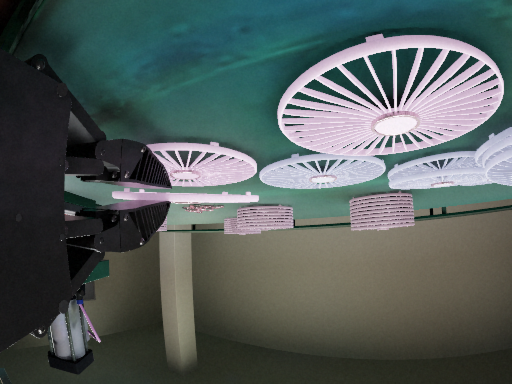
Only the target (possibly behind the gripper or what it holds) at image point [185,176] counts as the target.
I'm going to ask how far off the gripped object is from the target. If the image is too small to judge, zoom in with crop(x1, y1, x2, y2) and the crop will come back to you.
crop(100, 100, 290, 290)
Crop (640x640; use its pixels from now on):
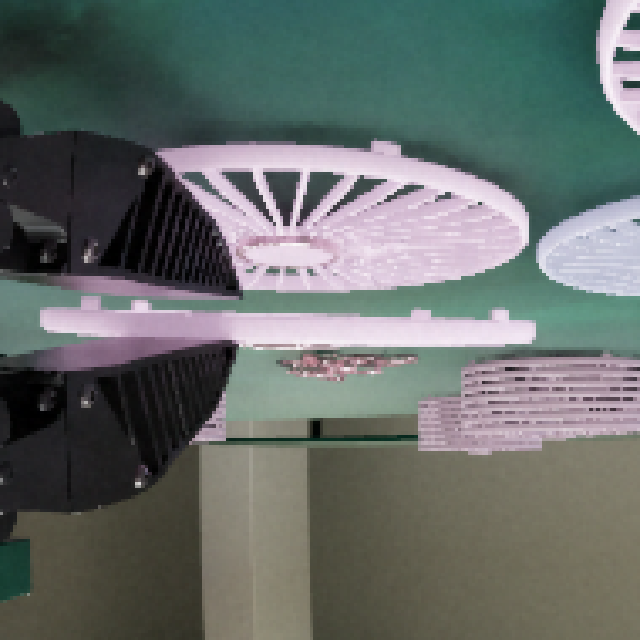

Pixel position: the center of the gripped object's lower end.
(288, 304)

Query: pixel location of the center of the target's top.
(287, 258)

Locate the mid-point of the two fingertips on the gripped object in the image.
(185, 316)

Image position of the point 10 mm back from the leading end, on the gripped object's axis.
(287, 339)

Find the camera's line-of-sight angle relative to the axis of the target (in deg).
77°

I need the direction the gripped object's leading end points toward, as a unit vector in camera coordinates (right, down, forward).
[0.03, -1.00, 0.01]

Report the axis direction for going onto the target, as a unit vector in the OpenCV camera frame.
[-0.02, -0.99, 0.17]

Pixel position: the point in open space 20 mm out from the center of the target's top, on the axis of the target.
(285, 325)

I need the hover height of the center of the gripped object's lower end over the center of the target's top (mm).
14 mm

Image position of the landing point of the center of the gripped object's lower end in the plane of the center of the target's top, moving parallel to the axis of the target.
(289, 256)

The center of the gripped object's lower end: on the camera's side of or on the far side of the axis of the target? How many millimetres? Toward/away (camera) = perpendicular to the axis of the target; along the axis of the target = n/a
Hard to tell from this view: probably between 13 mm to the camera's side and 5 mm to the far side. A closer look or another angle would help.

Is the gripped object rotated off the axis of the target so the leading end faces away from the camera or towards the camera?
Towards
